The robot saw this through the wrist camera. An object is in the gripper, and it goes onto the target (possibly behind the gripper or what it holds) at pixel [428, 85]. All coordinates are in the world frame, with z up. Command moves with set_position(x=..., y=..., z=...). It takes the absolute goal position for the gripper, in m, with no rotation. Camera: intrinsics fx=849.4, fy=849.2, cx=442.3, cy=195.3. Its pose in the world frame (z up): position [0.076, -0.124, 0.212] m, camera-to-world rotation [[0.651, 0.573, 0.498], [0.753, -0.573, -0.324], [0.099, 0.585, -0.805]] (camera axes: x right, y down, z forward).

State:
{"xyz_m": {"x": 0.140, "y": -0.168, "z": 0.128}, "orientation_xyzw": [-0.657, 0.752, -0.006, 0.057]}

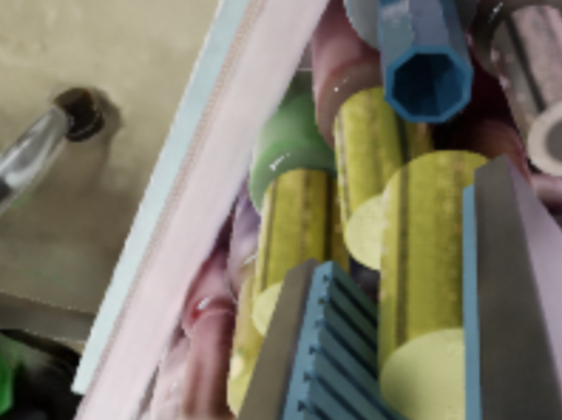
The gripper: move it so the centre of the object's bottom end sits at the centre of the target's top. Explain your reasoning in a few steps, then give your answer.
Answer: Now at {"x": 0.140, "y": -0.168, "z": 0.128}
Move by {"x": -0.006, "y": 0.004, "z": -0.026}
x: 0.140 - 0.006 = 0.134
y: -0.168 + 0.004 = -0.164
z: 0.128 - 0.026 = 0.102
=> set_position(x=0.134, y=-0.164, z=0.102)
